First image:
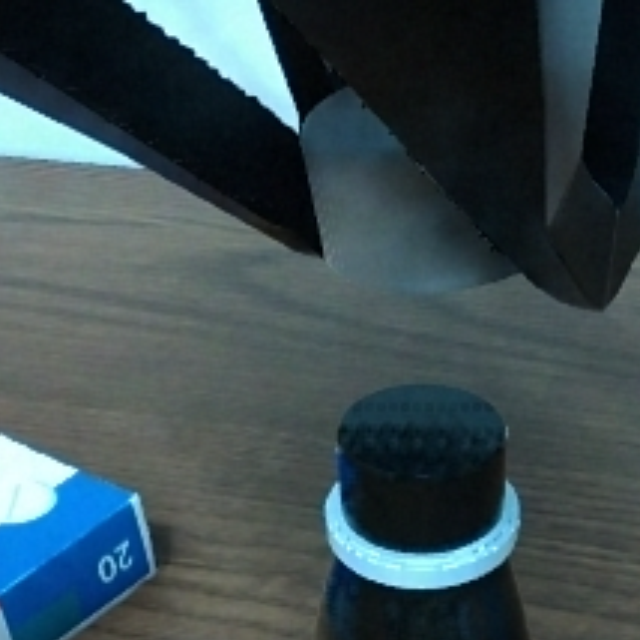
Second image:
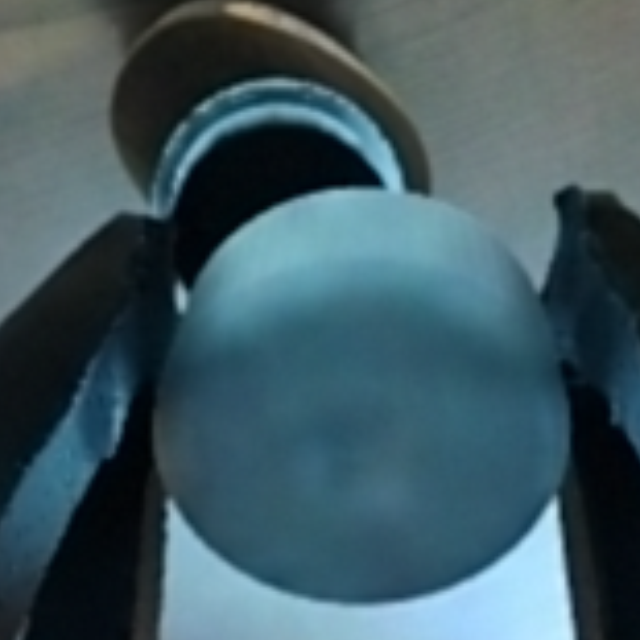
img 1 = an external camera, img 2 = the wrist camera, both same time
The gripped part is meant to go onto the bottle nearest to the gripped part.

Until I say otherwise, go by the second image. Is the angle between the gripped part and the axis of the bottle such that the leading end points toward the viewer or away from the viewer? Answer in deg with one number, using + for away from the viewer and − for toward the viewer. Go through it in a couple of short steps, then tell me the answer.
If it were straight, the gripped part would be seen about 22° from end-on
It's seen about 27° from end-on
Its back end leans 27 - 22 = 5° away from the viewer, so its leading end points toward the viewer
Final answer: -5

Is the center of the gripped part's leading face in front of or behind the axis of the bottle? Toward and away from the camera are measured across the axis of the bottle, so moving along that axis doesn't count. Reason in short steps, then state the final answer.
The second image: leading end at [363, 359], bottle at [282, 237]
The first image: leading end at [447, 233], bottle at [422, 426]
Let g be the gap along the axis, d the offset away from the second image's camera, and s the offset to the right in the second image
s ≈ 5.0 mm
In the second image it looks 11.0 mm out along the axis: 0.26 g + 0.96 d - 0.07 s = 11.0
In the first image it looks 23.5 mm out along the axis: 0.84 g - 0.51 d - 0.2 s = 23.5
Solving: g = 31.2 mm, d = 3.4 mm
Final answer: behind

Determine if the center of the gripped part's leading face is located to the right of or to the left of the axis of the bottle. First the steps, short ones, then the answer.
Leading end at [363, 359], bottle at [282, 237]
Gap along the axis ≈ 31.4 mm
Pushed straight on, it lands at [334, 257]
Its miss has a component of 46.4 px to the right
Scale that way ≈ 9.34 px/mm
Offset = 46.4 / 9.34 = 5.0 mm
Final answer: right

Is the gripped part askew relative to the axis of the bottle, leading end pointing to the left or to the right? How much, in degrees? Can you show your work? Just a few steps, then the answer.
Leading end at [363, 359]
10 mm back along its center line: [362, 418]
If it were straight, that would be at [377, 405]
The difference has a component of 17.1 px to the left
At about 13.58 px/mm, that's 17.1 / 13.58 = 1.3 mm
Its back end leans asin(1.3 / 10) = 7° that way, so its leading end points to the right
Final answer: 7 deg right

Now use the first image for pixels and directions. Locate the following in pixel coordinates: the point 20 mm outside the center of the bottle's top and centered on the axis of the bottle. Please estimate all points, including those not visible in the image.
[420, 299]

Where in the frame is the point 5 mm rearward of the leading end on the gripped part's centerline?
[441, 193]

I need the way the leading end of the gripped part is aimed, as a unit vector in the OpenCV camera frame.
[0.11, 0.74, 0.66]

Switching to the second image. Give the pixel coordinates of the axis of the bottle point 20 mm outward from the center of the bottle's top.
[290, 293]

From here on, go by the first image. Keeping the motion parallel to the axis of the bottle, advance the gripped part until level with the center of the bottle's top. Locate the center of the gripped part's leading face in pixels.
[446, 446]
